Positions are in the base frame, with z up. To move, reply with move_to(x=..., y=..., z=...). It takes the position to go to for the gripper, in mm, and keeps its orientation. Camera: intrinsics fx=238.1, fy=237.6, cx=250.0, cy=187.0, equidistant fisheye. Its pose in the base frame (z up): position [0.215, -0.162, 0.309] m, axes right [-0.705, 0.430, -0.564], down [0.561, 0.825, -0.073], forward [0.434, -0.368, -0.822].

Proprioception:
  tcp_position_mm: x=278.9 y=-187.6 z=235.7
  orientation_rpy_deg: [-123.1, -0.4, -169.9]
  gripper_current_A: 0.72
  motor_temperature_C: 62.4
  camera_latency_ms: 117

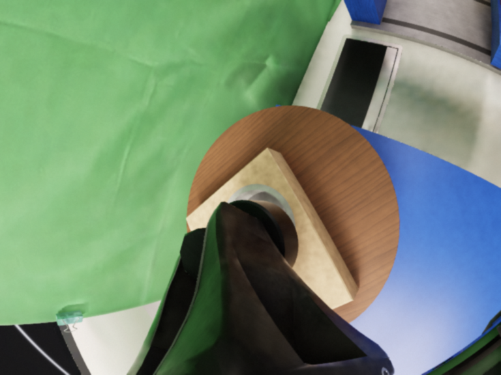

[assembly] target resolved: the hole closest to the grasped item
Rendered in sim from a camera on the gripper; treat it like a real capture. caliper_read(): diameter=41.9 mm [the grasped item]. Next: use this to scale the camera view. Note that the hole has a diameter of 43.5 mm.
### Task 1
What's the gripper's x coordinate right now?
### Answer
278.9 mm
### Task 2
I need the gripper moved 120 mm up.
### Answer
move_to(x=278.9, y=-187.6, z=355.7)
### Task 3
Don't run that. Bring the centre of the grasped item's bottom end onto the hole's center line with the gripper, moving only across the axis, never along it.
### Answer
move_to(x=285.4, y=-198.4, z=235.7)
